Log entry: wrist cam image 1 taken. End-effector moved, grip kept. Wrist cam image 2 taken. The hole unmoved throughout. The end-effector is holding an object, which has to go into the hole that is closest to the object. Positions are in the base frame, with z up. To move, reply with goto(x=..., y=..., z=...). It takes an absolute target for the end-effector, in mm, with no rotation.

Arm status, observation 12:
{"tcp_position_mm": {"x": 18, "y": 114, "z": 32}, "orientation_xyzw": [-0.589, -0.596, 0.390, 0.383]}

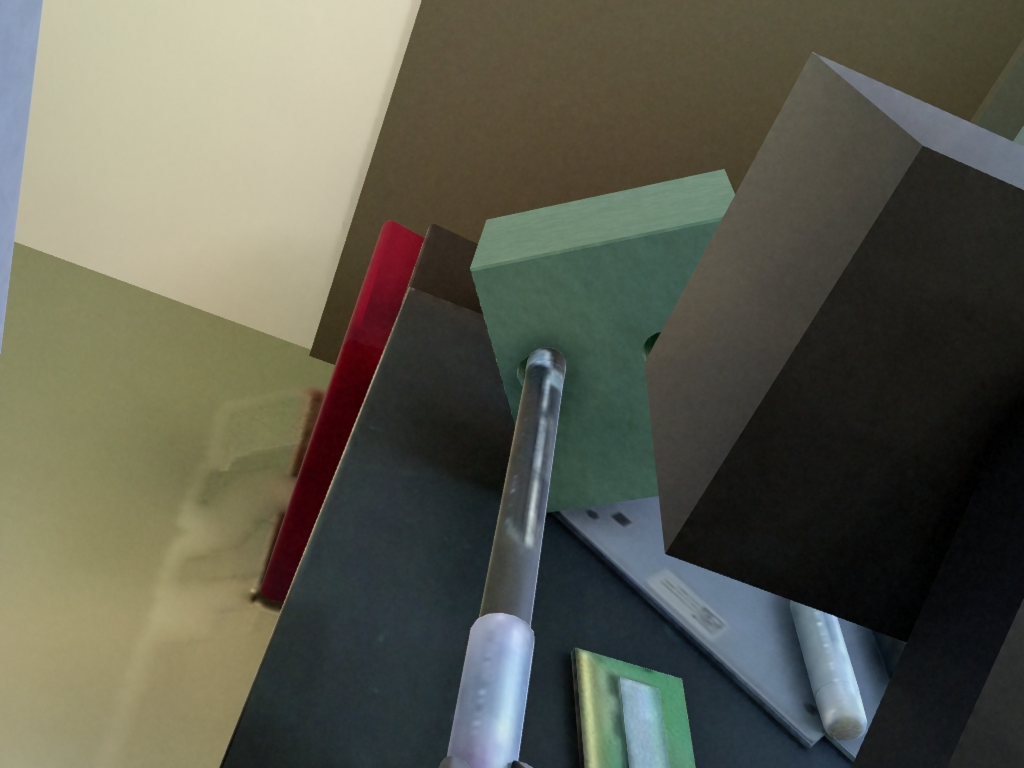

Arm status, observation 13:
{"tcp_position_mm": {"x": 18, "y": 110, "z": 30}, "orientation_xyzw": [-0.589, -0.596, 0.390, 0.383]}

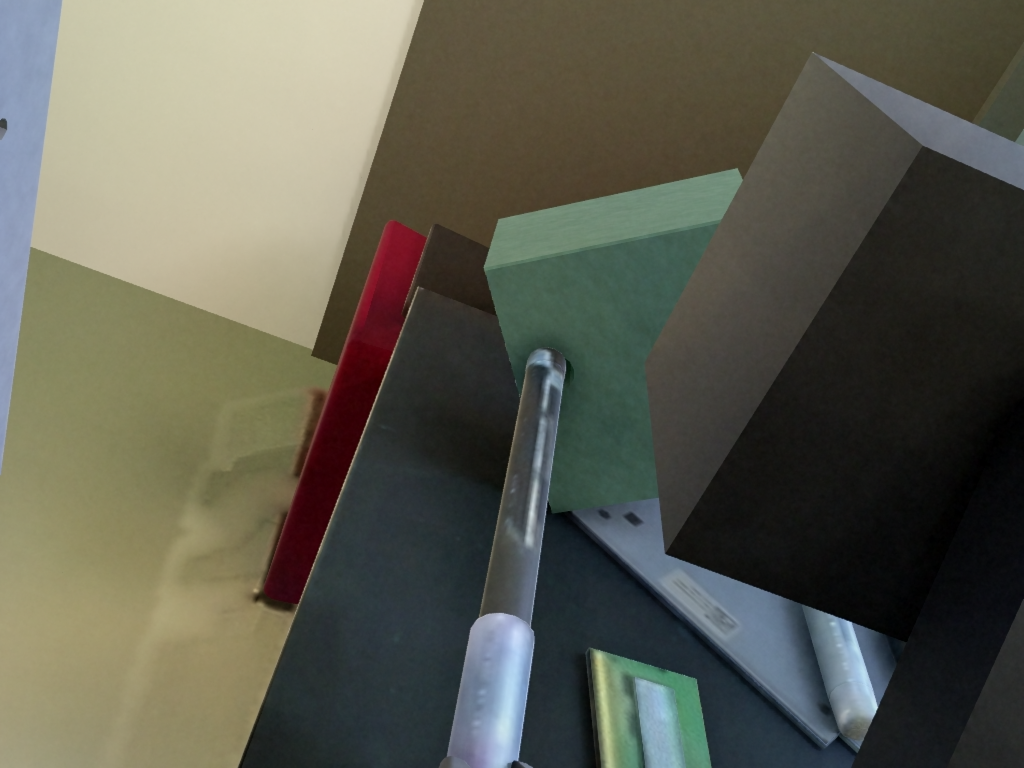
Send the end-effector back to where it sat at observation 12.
goto(x=18, y=114, z=32)
